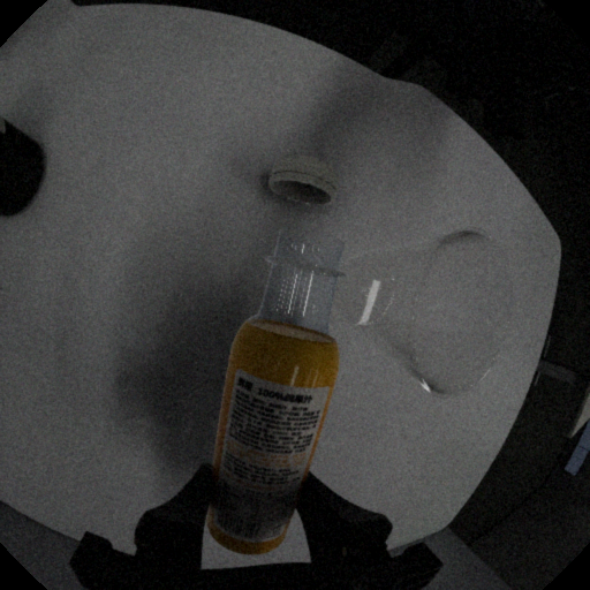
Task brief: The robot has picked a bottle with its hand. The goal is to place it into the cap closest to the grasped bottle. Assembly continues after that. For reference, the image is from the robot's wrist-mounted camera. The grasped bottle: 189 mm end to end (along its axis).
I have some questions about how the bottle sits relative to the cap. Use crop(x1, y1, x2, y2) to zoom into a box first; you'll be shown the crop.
crop(130, 110, 490, 470)
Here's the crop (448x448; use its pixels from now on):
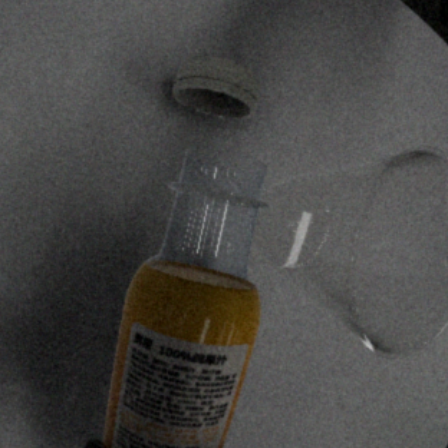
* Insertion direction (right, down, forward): [0.23, -0.97, -0.06]
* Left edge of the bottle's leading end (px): (186, 150)
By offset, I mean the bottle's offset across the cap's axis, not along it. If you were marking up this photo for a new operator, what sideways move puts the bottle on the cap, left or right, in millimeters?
Left, 10.9 mm
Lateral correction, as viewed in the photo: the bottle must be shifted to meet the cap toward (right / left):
Left
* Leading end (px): (226, 159)
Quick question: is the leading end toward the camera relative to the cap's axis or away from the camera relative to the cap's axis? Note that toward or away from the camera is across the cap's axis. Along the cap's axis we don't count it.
Toward
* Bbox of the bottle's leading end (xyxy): [186, 146, 267, 171]
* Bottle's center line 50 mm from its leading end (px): (198, 285)
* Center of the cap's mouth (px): (213, 103)
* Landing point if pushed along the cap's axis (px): (241, 97)
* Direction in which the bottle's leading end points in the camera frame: [0.22, -0.98, -0.01]
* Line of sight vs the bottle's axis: 77.6 deg
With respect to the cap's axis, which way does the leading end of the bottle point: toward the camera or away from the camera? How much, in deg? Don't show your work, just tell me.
Away, 3.2 deg
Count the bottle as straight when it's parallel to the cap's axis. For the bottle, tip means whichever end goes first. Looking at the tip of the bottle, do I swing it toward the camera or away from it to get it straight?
Toward
